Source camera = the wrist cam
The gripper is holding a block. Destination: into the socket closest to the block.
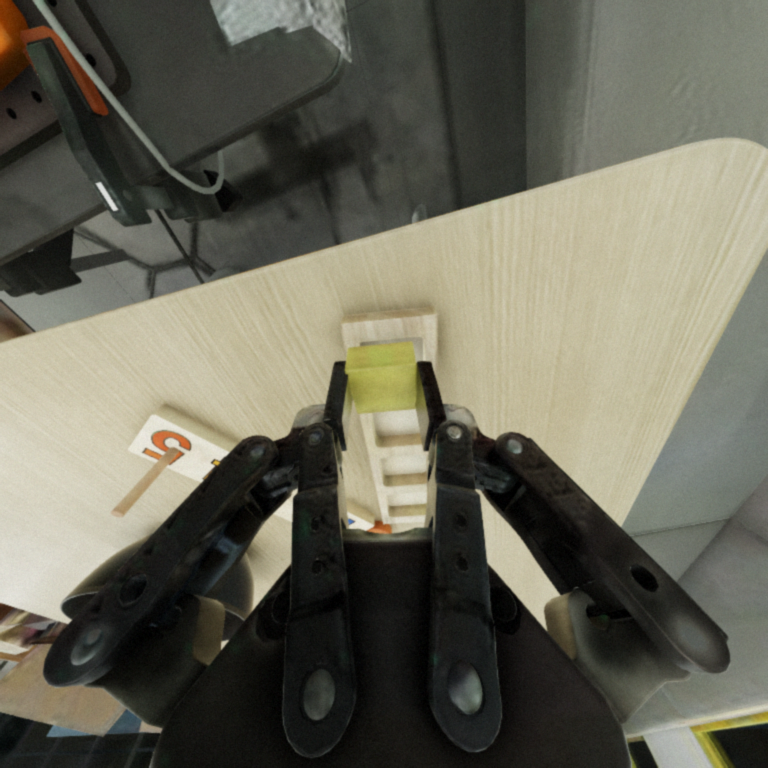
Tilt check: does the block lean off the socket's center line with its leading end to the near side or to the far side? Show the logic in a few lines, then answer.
If it were straight, the block would be seen about 31° from end-on
It's seen about 41° from end-on
Its tail end leans 41 - 31 = 10° to the far side, so its leading end points to the near side
So: near side
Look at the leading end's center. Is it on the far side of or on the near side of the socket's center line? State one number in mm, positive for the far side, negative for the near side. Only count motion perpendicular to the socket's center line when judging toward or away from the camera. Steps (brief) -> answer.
Leading end at (383, 367), socket at (393, 368)
Gap along the axis ≈ 21.8 mm
Pushed straight in, it lands at (383, 348)
Its miss has a component of 20.6 px to the near side
Scale that way ≈ 1.47 px/mm
Offset = 20.6 / 1.47 = 14.0 mm
So: -14.0
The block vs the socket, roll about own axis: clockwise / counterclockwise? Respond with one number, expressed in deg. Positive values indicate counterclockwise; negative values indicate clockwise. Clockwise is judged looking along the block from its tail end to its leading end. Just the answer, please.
+1
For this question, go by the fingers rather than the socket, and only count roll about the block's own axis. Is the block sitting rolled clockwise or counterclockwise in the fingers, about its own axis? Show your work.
Across its leading end, its midline runs from (353, 370) to (413, 364)
Square in the fingers, that would run from (352, 367) to (413, 367)
So it's rolled about 7° counterclockwise
So: counterclockwise
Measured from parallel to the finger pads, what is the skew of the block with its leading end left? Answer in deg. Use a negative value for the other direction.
0
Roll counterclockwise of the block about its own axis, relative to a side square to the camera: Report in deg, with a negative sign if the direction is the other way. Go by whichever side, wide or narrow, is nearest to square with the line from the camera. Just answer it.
+6
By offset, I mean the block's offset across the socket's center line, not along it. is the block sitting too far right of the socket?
no
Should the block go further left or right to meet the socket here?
right
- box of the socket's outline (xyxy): [356, 336, 426, 396]
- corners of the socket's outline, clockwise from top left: (356, 342), (425, 336), (426, 390), (365, 396)
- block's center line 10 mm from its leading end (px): (383, 381)
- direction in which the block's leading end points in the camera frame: [-0.02, -0.71, 0.71]
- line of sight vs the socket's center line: 31°
